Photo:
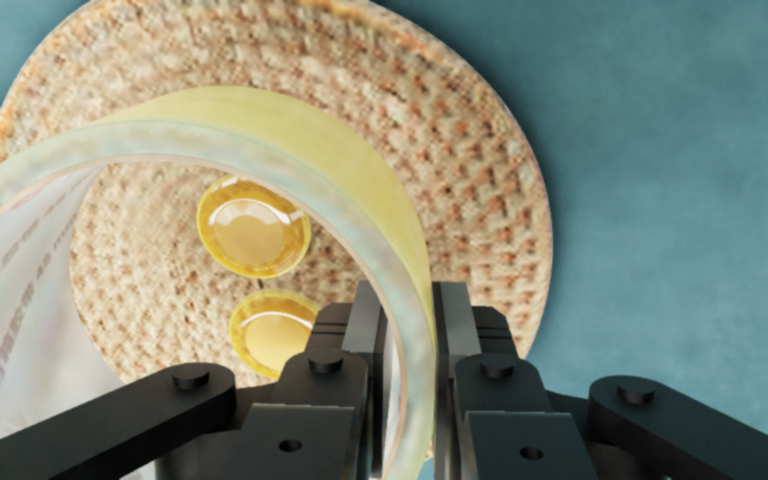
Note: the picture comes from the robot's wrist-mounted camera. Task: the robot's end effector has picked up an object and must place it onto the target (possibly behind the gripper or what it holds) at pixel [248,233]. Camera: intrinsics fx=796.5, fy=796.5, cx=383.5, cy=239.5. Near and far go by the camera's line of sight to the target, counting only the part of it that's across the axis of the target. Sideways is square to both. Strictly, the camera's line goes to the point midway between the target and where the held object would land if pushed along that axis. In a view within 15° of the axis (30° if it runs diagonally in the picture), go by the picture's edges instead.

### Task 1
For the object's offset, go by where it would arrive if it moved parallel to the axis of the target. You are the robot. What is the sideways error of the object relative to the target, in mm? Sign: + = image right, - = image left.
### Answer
+4 mm

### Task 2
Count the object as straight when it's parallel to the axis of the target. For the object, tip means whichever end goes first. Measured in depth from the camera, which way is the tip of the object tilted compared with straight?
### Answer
Away from the camera
